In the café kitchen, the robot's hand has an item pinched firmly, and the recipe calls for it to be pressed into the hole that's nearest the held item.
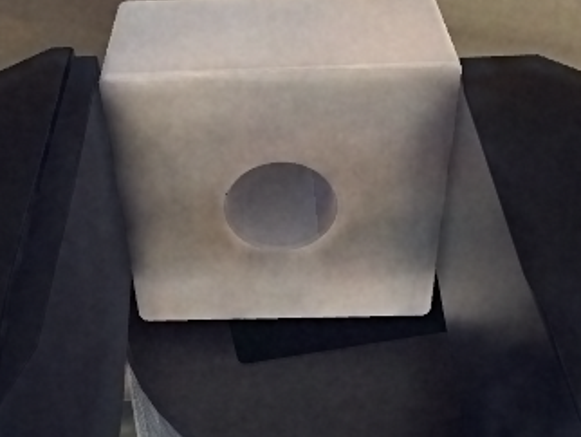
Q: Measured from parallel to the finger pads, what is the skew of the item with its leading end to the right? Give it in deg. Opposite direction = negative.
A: -1

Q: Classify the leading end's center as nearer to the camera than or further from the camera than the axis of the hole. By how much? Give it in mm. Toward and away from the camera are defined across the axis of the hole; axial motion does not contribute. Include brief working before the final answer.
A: Leading end at (281,270), hole at (363,287)
Gap along the axis ≈ 4.3 mm
Pushed straight in, it lands at (282,299)
Its miss has a component of 15.6 px nearer to the camera
Scale that way ≈ 6.23 px/mm
Offset = 15.6 / 6.23 = 2.5 mm
Final answer: Nearer, 2.5 mm

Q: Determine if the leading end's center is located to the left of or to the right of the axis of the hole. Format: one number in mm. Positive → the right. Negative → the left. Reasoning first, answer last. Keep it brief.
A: Leading end at (281,270), hole at (363,287)
Gap along the axis ≈ 4.3 mm
Pushed straight in, it lands at (282,299)
Its miss has a component of 81.2 px to the left
Scale that way ≈ 8.97 px/mm
Offset = 81.2 / 8.97 = 9.1 mm
Final answer: -9.1

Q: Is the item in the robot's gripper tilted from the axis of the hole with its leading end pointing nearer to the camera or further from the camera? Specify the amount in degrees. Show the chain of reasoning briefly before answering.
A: Leading end at (281,270)
20 mm back along its center line: (280,115)
If it were straight, that would be at (280,113)
The difference has a component of 1.2 px nearer to the camera
At about 5.65 px/mm, that's 1.2 / 5.65 = 0.2 mm
Its tail end leans asin(0.2 / 20) = 1° that way, so its leading end points further from the camera
Final answer: Further, 1 degree

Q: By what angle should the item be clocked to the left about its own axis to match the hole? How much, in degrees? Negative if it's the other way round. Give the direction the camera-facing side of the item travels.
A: -11

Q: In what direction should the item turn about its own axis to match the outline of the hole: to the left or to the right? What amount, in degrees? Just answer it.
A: Right, 11 degrees

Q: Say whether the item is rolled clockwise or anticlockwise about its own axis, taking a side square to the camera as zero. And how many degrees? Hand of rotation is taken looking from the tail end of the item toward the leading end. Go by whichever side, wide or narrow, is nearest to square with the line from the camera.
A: Anticlockwise, 1 degree

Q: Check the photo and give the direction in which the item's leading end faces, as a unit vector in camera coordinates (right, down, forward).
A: [0.04, 0.81, 0.59]
